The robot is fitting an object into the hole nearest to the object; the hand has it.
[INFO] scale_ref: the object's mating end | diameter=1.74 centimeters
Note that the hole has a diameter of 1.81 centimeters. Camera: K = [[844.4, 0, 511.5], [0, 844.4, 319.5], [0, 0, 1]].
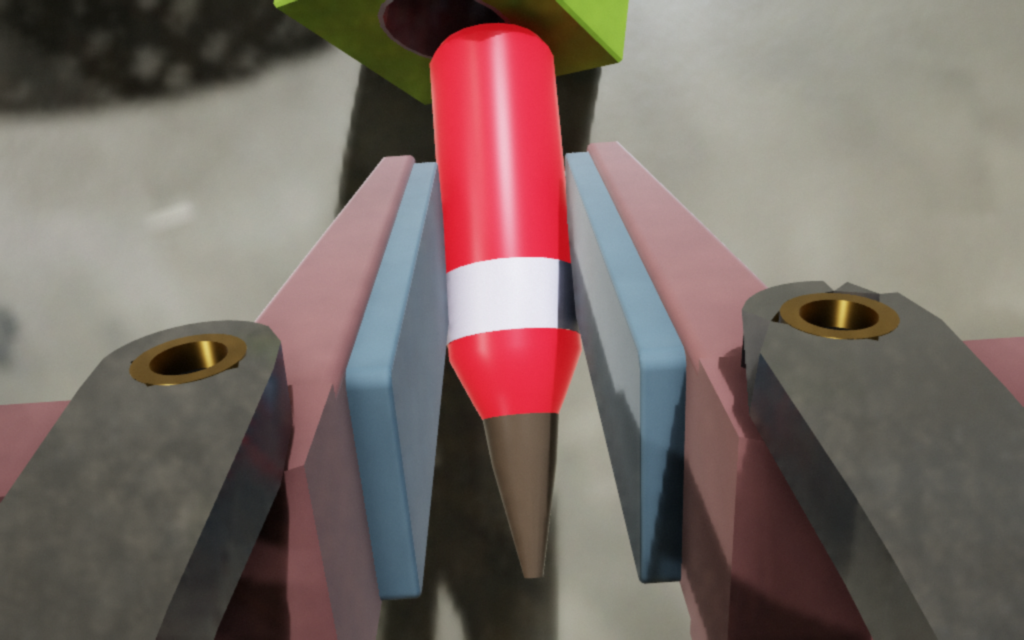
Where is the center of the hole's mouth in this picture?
(447, 29)

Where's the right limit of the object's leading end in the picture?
(549, 51)

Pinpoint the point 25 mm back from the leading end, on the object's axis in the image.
(504, 219)

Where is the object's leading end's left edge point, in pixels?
(430, 52)

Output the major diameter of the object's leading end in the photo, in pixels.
119

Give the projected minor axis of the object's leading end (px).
61

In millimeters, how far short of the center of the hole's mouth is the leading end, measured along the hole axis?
3 mm

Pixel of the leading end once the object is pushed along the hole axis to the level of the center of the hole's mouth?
(493, 34)

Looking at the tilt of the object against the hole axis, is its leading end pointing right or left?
left

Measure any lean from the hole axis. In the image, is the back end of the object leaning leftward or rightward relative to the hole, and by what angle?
Rightward, 11°

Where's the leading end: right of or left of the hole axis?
right

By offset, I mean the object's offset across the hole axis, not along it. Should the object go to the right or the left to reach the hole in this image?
The left

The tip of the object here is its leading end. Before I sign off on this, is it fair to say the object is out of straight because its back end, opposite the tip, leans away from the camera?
No

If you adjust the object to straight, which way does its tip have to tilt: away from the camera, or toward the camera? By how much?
Toward the camera, 2 degrees
